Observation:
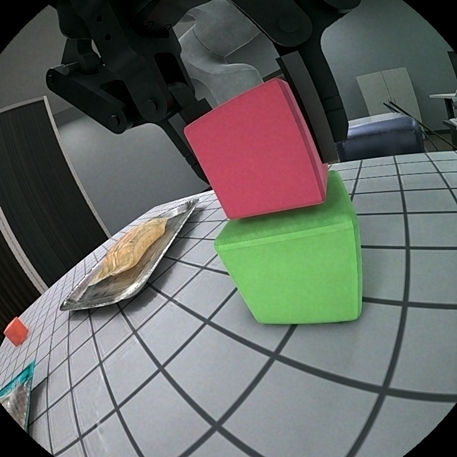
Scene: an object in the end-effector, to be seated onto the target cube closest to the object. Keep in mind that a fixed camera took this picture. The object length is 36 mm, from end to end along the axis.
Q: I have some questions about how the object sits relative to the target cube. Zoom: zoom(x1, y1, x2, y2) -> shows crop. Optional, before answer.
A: zoom(100, 0, 380, 280)
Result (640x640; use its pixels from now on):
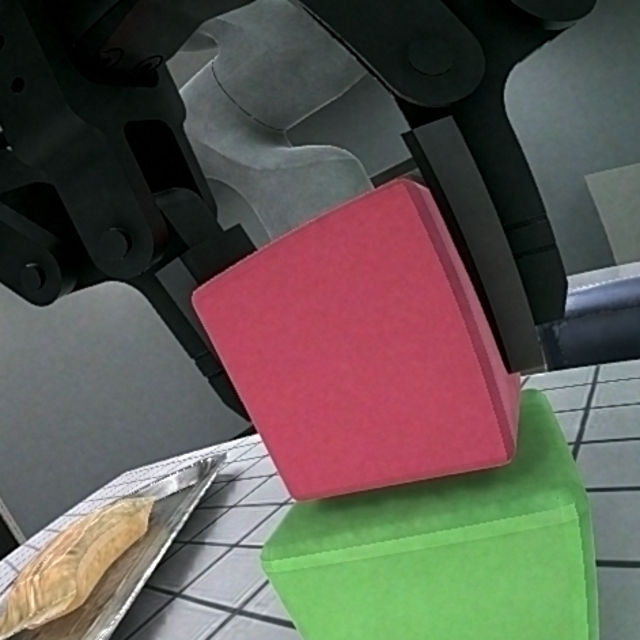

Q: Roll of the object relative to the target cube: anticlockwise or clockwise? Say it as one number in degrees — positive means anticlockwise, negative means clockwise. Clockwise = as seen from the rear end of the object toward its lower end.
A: -6

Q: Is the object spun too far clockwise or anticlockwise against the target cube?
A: clockwise

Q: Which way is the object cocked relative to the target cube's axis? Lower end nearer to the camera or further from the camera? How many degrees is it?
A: Further, 1°

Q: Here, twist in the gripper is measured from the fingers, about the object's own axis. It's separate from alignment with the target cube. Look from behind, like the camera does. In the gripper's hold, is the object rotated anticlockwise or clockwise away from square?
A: It's rotated clockwise by 7 degrees.

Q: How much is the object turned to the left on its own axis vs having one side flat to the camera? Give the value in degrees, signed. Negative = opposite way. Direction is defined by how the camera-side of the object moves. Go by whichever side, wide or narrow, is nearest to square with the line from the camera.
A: 21

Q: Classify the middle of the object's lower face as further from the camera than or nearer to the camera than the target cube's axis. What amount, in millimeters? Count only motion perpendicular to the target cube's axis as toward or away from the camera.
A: Nearer, 1 mm

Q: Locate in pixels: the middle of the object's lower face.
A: (420, 436)

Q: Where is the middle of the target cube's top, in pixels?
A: (420, 452)

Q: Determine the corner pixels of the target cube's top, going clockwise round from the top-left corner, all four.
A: (338, 437), (537, 382), (580, 486), (251, 551)

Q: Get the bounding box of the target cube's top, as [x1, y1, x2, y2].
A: [251, 382, 580, 551]

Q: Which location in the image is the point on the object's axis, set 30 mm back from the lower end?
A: (350, 268)

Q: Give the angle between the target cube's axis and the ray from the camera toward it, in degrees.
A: 70°

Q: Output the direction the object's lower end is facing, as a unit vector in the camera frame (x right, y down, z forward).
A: [0.42, 0.82, 0.38]

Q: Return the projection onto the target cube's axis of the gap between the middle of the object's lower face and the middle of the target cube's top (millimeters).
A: 3 mm

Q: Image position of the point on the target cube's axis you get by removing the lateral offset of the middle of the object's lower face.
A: (415, 437)

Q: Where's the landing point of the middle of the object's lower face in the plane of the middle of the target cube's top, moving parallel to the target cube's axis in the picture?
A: (426, 451)

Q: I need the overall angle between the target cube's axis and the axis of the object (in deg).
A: 1°
